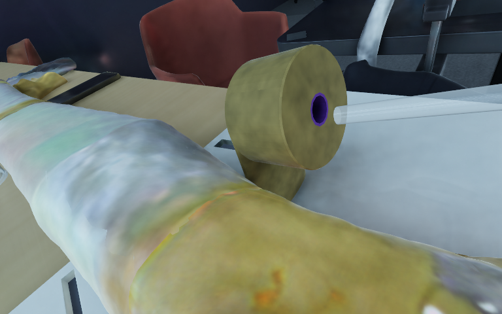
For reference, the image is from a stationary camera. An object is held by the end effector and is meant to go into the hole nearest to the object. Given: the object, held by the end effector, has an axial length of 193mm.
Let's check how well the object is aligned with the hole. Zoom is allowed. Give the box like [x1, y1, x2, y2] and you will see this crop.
[250, 30, 430, 210]
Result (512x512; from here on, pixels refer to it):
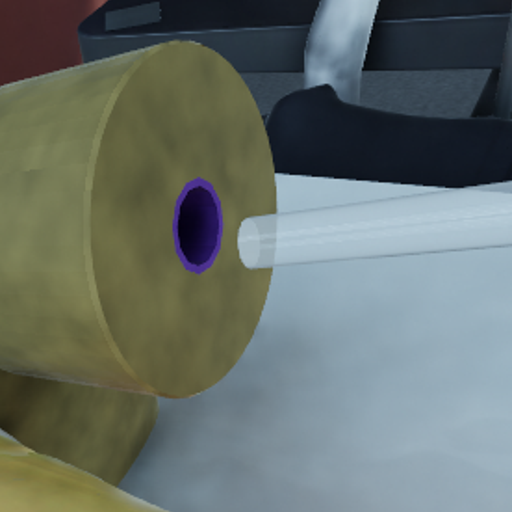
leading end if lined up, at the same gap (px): [245, 224]
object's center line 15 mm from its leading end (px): [388, 227]
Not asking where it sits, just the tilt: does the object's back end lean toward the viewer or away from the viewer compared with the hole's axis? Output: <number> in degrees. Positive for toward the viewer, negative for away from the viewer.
-3
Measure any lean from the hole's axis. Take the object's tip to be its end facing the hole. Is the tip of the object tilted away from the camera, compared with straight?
No
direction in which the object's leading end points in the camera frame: [-0.72, -0.01, 0.69]
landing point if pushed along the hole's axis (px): [203, 244]
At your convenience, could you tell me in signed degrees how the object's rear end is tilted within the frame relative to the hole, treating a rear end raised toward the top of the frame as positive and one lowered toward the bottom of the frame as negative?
+5°
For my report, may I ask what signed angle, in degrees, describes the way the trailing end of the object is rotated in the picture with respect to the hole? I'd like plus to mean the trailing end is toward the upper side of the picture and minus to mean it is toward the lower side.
+5°
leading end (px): [249, 243]
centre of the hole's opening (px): [198, 226]
